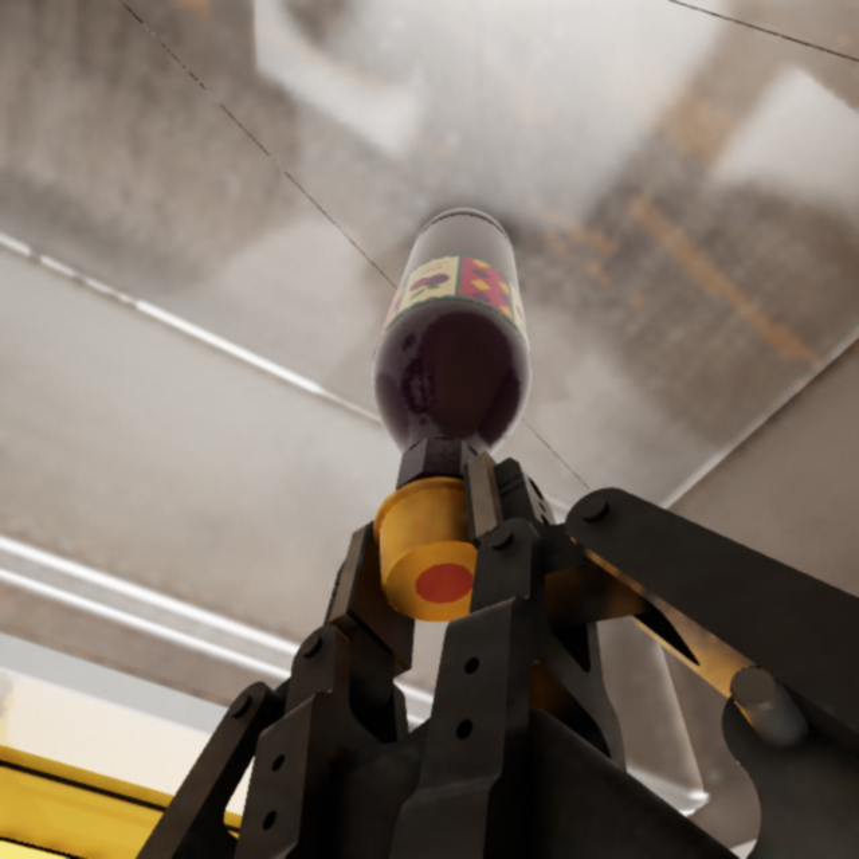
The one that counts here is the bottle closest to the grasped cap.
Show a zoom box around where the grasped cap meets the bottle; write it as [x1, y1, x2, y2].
[310, 420, 520, 630]
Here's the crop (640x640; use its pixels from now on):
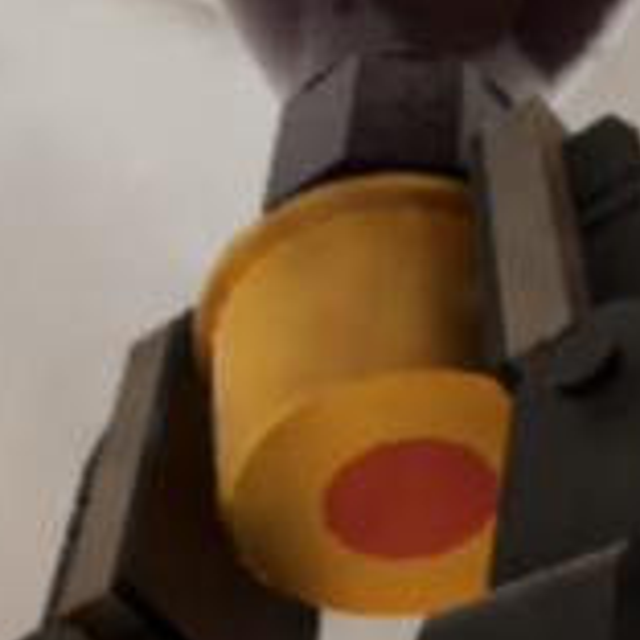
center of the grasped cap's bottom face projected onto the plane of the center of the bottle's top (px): (388, 266)
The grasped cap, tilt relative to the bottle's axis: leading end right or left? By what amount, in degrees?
10.5° left
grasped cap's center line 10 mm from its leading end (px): (396, 406)
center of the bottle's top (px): (393, 264)
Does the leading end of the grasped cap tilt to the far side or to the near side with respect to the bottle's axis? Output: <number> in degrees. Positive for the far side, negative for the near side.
2.1
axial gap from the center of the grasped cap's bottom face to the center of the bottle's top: 7 mm
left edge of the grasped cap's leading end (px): (193, 326)
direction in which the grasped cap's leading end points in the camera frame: [-0.10, -0.55, 0.83]
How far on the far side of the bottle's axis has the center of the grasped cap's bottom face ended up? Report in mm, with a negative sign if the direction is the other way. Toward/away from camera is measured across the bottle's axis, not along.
0
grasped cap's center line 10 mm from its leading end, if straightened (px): (373, 408)
